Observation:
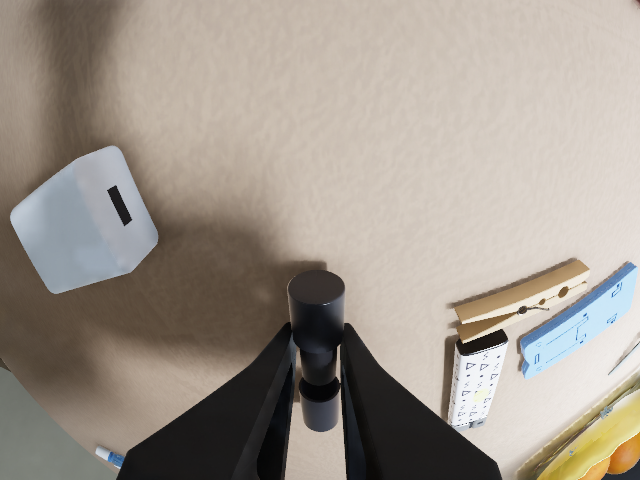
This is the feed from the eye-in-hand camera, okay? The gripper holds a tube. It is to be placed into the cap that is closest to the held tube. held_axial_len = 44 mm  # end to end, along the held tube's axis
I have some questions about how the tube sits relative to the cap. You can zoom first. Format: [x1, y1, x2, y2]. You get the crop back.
[250, 210, 460, 420]
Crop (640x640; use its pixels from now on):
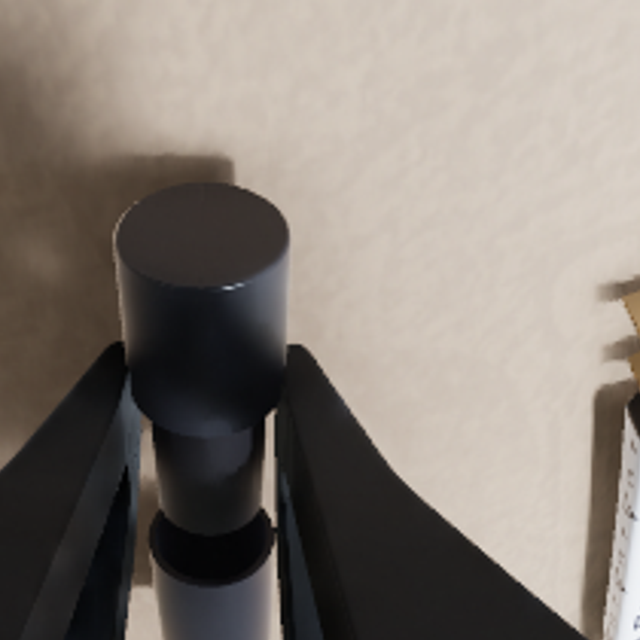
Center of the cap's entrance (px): x=211, y=534
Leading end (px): x=210, y=492
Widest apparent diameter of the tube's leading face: 106 px
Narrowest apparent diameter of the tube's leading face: 82 px
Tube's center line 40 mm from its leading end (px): x=203, y=257
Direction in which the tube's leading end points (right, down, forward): [0.02, 0.87, 0.48]
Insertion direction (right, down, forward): [0.03, 0.89, 0.46]
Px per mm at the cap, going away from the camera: 5.7
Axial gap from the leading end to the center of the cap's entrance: 12 mm
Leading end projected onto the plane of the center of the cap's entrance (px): x=213, y=543
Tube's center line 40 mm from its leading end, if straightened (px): x=199, y=251
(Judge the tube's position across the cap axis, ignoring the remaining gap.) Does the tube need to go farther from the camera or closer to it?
Farther from the camera, by 2 mm.
